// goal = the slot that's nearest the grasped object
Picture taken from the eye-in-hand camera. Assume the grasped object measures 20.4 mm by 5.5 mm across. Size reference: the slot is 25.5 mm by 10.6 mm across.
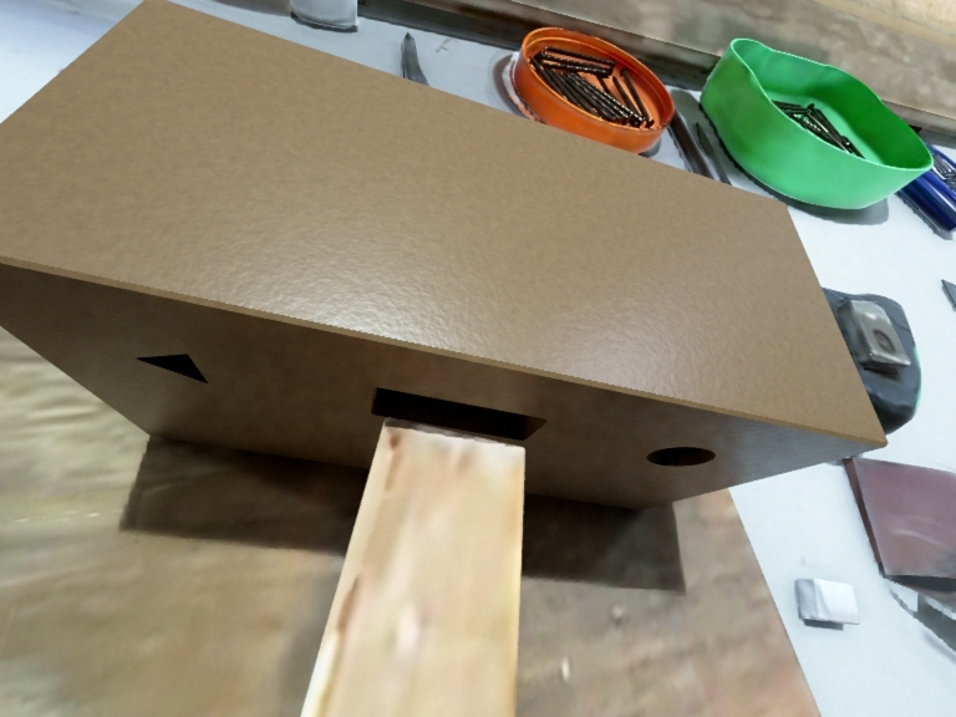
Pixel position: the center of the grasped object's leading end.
(453, 439)
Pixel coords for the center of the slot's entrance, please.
(457, 416)
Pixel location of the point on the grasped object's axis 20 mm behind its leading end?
(429, 596)
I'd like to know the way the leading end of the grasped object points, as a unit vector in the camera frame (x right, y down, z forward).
[0.10, -0.78, 0.62]
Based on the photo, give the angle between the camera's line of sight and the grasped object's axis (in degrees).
63°
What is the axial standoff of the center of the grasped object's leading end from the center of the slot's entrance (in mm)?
3.8 mm
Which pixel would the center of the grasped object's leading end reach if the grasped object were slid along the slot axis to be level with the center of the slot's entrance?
(456, 415)
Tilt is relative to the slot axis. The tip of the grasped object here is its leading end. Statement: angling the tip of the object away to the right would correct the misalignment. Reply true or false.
false
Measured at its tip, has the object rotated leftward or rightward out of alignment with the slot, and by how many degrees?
Rightward, 2°
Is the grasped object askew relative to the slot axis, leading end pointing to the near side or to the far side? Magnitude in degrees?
Far side, 8°
